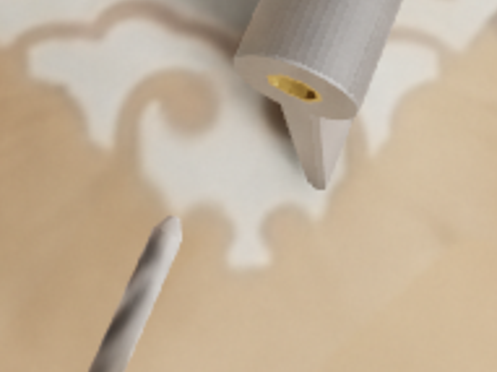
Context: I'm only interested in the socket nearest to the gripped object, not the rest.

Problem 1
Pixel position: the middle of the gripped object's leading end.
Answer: (174, 217)
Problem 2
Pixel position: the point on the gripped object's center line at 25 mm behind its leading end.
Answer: (110, 361)
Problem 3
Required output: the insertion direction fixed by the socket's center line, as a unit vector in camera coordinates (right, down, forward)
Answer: [0.42, -0.84, 0.33]
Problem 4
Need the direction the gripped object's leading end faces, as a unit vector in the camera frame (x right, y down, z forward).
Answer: [0.42, -0.86, 0.28]
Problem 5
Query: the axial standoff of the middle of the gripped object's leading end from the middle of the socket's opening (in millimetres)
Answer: 28.8 mm
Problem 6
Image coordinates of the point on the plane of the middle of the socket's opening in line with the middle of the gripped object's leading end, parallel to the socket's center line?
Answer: (241, 68)
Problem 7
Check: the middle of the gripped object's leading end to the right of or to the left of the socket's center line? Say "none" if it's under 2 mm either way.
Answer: left
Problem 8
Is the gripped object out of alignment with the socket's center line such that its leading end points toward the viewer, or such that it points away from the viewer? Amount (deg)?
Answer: toward, 2.8°
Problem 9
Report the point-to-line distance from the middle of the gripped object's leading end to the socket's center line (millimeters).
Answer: 10.1 mm
